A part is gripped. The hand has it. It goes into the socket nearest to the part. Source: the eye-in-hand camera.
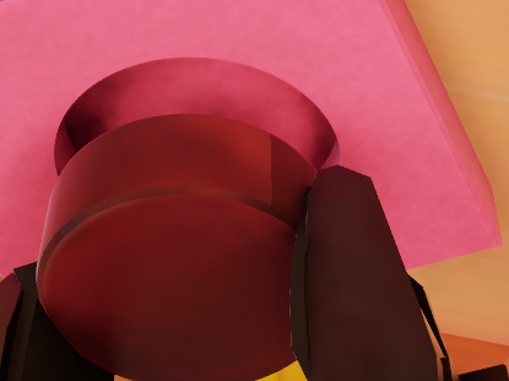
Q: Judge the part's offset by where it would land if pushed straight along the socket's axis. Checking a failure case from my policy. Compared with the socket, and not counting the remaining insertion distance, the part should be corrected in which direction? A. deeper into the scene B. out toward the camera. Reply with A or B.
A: B
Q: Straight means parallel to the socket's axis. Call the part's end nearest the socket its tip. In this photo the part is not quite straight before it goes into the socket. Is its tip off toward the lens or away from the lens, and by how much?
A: Away from the lens, 4°
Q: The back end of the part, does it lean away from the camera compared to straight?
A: No
